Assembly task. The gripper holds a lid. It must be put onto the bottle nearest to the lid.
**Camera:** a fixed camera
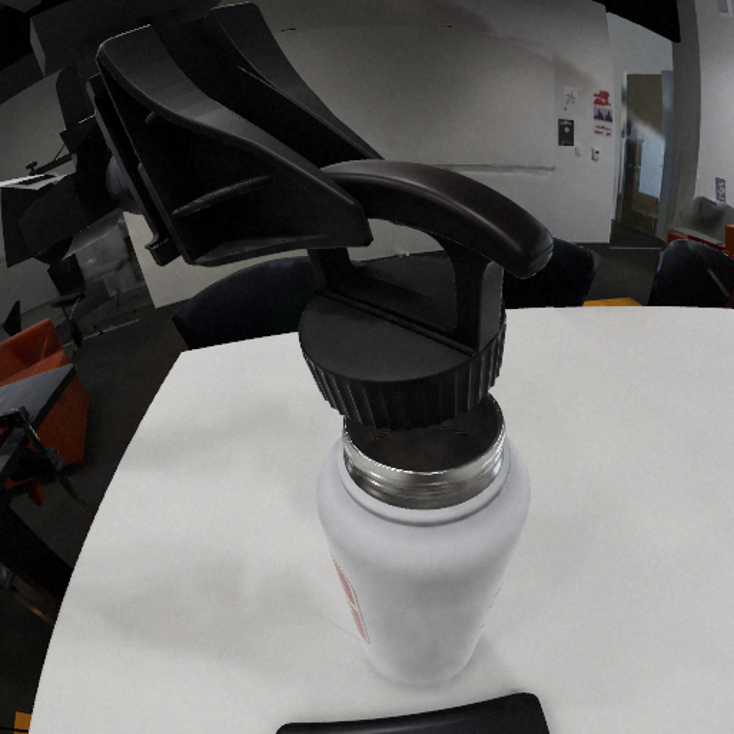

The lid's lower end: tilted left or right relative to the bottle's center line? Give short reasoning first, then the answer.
Lower end at (407, 355)
50 mm back along its center line: (384, 228)
If it were straight, that would be at (398, 217)
The difference has a component of 12.9 px left
At about 3.4 px/mm, that's 12.9 / 3.4 = 3.8 mm
Its top leans asin(3.8 / 50) = 4° that way, so its lower end points right
Answer: Right
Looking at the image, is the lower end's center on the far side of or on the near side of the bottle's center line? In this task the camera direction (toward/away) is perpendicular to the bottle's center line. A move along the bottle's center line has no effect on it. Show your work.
Lower end at (407, 355), bottle at (423, 413)
Gap along the axis ≈ 15.0 mm
Pushed straight on, it lands at (409, 389)
Its miss has a component of 24.9 px to the far side
Scale that way ≈ 1.64 px/mm
Offset = 24.9 / 1.64 = 15.2 mm
Answer: Far side
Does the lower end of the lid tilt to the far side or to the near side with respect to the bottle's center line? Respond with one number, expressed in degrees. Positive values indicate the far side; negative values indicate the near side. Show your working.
If it were straight, the lid would be seen about 59° from end-on
It's seen about 48° from end-on
Its top leans 59 - 48 = 11° to the near side, so its lower end points to the far side
Answer: 11
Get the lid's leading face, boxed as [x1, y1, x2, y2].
[316, 301, 501, 431]
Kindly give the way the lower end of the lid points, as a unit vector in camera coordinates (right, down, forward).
[0.19, 0.62, 0.76]
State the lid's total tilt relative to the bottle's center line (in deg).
12 deg
